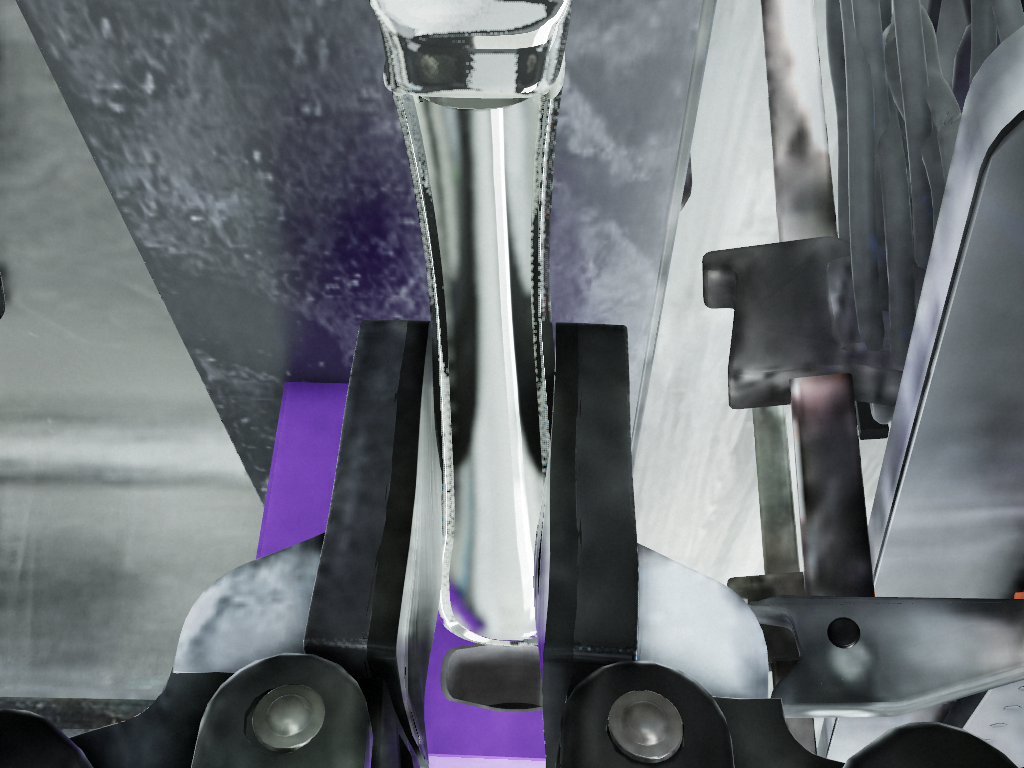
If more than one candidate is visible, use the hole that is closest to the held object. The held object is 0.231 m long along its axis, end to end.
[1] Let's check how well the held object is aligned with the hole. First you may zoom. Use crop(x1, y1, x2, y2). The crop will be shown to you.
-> crop(280, 278, 770, 768)
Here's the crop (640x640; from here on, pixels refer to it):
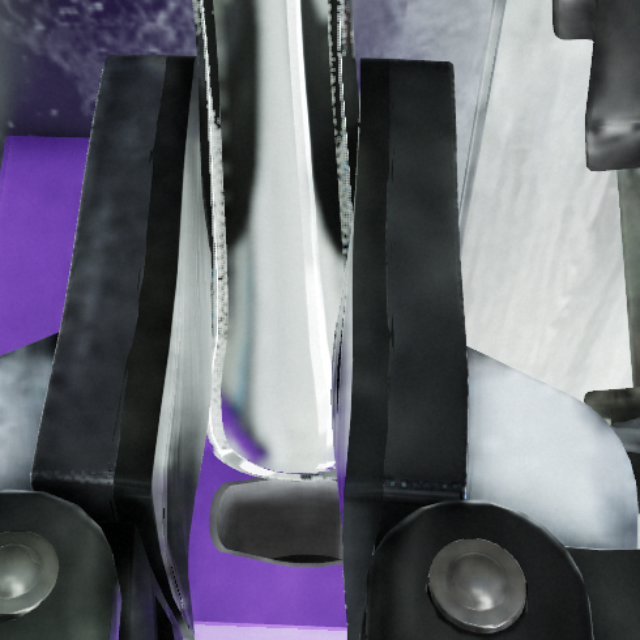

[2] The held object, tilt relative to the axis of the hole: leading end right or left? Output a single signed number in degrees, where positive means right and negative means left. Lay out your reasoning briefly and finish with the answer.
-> Leading end at (298, 450)
50 mm back along its center line: (287, 245)
If it were straight, that would be at (280, 260)
The difference has a component of 8.2 px right
At about 11.99 px/mm, that's 8.2 / 11.99 = 0.7 mm
Its rear end leans asin(0.7 / 50) = 1° that way, so its leading end points left
Final answer: -1

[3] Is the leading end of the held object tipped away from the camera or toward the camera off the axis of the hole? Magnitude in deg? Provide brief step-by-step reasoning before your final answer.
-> If it were straight, the held object would be seen about 18° from end-on
It's seen about 20° from end-on
Its rear end leans 20 - 18 = 2° away from the camera, so its leading end points toward the camera
Final answer: Toward, 2 degrees

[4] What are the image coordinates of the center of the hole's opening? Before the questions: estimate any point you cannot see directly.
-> (303, 519)

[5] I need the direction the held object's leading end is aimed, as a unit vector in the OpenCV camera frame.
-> [0.01, 0.52, 0.86]

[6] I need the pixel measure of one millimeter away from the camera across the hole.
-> 7.8

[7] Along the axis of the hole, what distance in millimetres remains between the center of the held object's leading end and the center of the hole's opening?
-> 28.0 mm

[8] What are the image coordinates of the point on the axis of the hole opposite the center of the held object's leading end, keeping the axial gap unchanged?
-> (297, 449)

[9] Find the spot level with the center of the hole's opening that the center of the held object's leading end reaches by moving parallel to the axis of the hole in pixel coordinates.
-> (304, 520)
